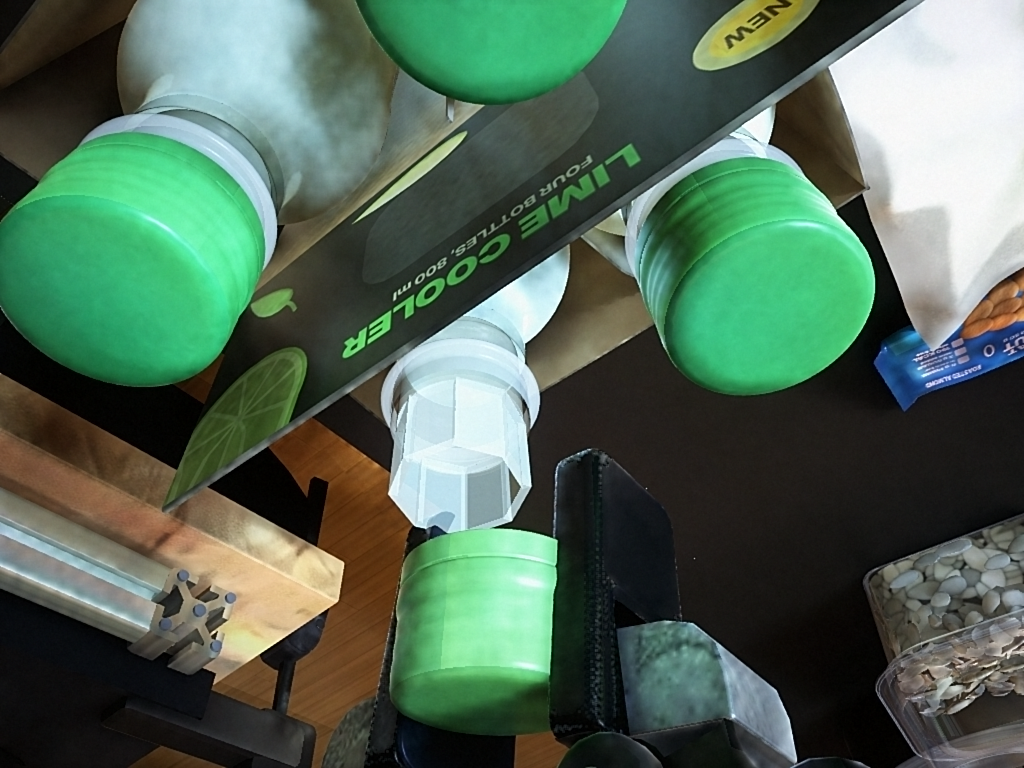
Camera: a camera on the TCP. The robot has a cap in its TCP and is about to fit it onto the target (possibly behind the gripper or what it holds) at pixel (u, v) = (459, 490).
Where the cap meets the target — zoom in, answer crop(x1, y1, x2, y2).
crop(280, 298, 750, 768)
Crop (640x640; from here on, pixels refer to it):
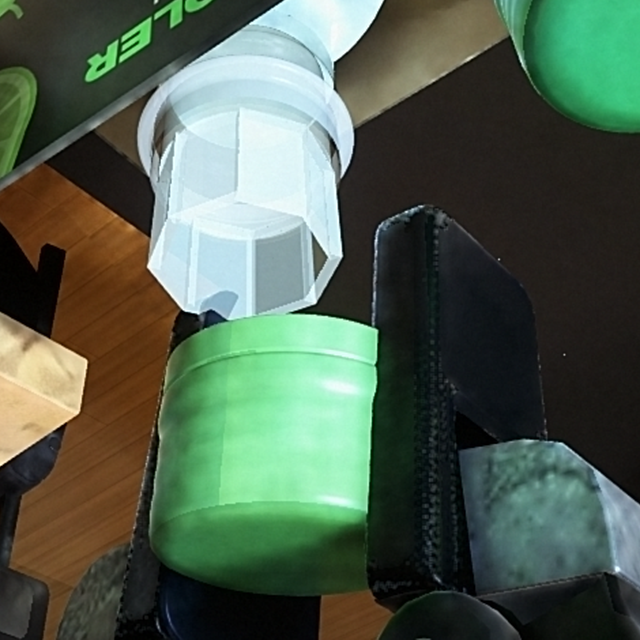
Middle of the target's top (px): (244, 261)
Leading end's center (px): (296, 377)
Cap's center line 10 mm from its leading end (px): (292, 477)
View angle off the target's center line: 47°
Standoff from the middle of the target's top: 12 mm
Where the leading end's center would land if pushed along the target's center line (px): (292, 285)

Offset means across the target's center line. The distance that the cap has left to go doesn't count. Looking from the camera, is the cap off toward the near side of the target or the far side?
Far side

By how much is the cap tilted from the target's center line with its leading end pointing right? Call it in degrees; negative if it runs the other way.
4

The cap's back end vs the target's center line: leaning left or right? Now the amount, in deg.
4° left

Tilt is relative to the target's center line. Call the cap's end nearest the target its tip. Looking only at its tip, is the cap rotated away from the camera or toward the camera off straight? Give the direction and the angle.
Toward the camera, 10°
